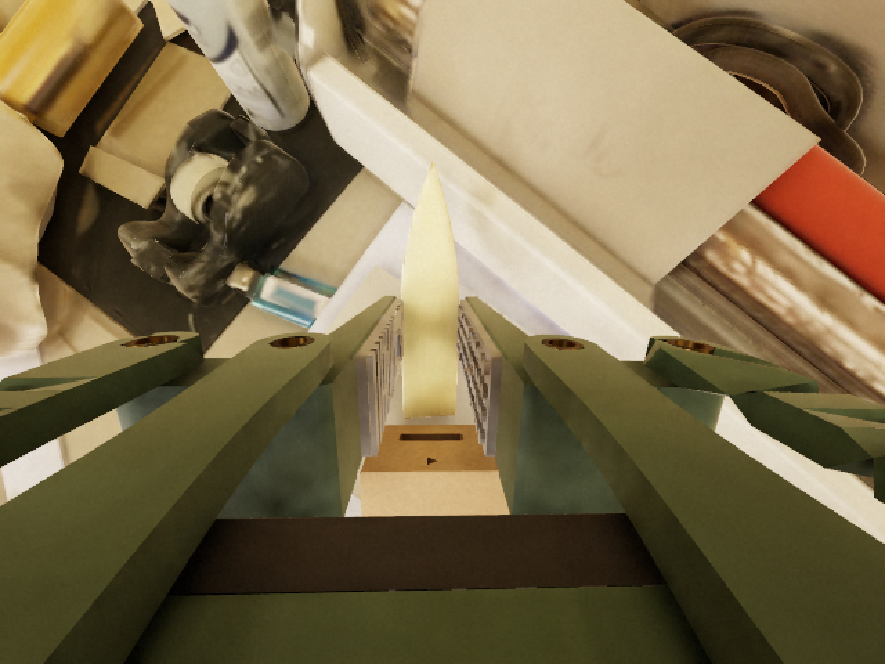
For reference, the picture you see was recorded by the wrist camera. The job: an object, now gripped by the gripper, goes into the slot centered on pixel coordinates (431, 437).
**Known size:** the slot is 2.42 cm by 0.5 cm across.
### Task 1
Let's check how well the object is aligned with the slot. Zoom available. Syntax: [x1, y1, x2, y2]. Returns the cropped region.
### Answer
[290, 200, 540, 450]
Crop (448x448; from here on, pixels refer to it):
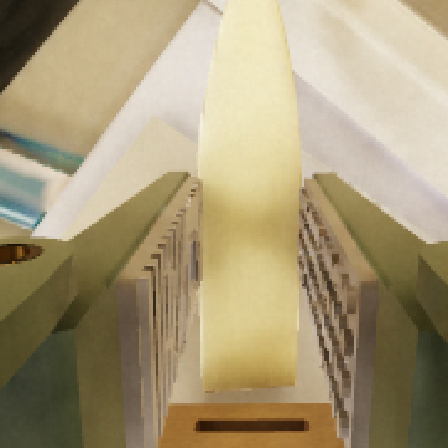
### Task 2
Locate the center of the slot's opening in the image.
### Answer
(252,425)
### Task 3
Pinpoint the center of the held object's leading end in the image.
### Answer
(249,387)
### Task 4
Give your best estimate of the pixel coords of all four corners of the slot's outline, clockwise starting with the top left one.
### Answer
(195,419), (308,419), (311,431), (193,432)
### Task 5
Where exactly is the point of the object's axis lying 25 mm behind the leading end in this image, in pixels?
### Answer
(250,286)
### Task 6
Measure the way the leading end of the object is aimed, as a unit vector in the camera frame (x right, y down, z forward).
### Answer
[-0.01, 0.98, 0.22]
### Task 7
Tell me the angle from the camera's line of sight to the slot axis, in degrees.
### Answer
61
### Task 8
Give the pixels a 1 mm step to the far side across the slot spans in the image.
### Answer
2.5
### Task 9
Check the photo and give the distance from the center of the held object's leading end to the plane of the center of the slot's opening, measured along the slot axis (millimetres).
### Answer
0.5
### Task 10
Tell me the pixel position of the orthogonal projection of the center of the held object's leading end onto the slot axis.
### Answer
(252,423)
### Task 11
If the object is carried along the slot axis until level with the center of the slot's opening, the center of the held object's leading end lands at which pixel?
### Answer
(249,389)
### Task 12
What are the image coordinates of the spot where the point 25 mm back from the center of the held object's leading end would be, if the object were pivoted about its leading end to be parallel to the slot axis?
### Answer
(250,286)
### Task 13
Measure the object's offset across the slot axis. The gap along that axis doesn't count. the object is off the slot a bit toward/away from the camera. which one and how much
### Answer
away, 16.4 mm
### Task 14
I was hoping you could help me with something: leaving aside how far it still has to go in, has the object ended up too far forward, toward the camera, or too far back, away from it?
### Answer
back
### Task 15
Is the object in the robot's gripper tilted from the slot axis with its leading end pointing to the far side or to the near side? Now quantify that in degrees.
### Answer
2 deg to the far side
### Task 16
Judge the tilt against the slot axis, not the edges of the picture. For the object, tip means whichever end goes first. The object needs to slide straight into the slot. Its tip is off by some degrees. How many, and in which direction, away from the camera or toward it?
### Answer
2 degrees, away from the camera.
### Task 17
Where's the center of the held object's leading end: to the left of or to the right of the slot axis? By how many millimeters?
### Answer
0.6 mm left
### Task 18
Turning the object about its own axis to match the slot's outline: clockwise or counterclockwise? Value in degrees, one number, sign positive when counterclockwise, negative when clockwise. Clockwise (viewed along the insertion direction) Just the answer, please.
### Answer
-9
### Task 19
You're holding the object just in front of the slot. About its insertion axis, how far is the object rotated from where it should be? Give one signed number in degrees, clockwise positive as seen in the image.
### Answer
-9°
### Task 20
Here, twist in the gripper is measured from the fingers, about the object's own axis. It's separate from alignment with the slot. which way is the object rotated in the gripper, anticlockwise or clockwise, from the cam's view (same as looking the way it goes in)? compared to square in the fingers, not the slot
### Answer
anticlockwise
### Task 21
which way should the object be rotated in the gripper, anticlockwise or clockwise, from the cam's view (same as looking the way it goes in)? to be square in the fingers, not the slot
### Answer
clockwise
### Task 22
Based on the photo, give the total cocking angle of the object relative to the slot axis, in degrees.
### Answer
2
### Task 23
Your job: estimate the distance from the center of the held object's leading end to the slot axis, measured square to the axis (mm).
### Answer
16.4
